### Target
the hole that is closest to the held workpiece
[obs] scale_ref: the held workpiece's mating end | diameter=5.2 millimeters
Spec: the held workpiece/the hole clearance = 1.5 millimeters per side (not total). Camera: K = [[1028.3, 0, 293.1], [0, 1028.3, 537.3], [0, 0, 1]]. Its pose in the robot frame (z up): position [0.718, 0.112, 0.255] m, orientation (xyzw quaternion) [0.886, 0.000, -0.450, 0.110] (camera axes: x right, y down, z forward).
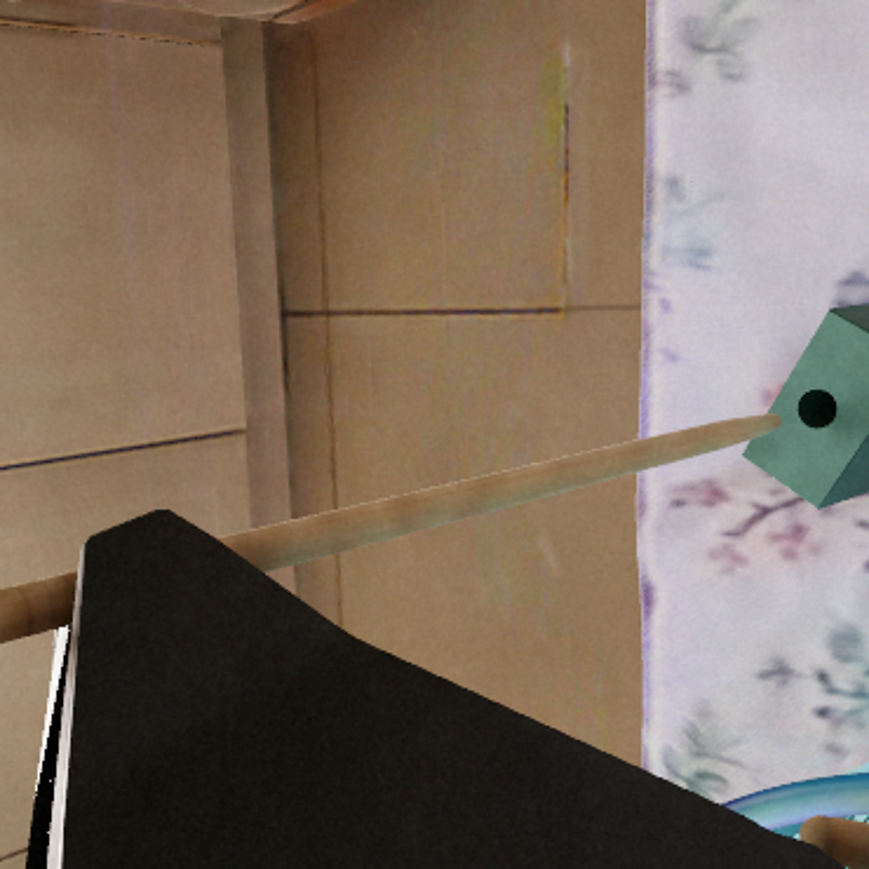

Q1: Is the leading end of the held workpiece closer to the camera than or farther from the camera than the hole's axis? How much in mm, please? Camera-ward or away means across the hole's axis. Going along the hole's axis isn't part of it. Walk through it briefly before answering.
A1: Leading end at (774, 421), hole at (817, 409)
Gap along the axis ≈ 5.8 mm
Pushed straight in, it lands at (789, 417)
Its miss has a component of 29.2 px farther from the camera
Scale that way ≈ 4.66 px/mm
Offset = 29.2 / 4.66 = 6.3 mm
=> 6.3 mm farther

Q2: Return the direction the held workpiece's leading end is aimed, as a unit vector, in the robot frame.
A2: [-0.07, -0.01, -1.00]

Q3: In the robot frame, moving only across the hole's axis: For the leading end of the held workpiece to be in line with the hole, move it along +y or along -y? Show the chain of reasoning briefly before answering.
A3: Move down in the image ≈ -0.4 mm, along [0.24, -0.97, 0.00]
Move farther from the camera ≈ -6.3 mm, along [-0.97, -0.24, 0.00]
y: -0.4 × -0.97 + -6.3 × -0.24 = 1.9 mm
=> +y

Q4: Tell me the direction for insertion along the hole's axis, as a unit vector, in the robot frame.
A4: [0.00, 0.00, -1.00]

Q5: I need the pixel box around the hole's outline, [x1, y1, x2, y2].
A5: [797, 389, 836, 428]

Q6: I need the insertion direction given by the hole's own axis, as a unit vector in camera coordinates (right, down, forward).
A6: [0.80, -0.19, 0.57]

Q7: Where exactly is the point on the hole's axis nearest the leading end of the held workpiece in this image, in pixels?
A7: (802, 412)
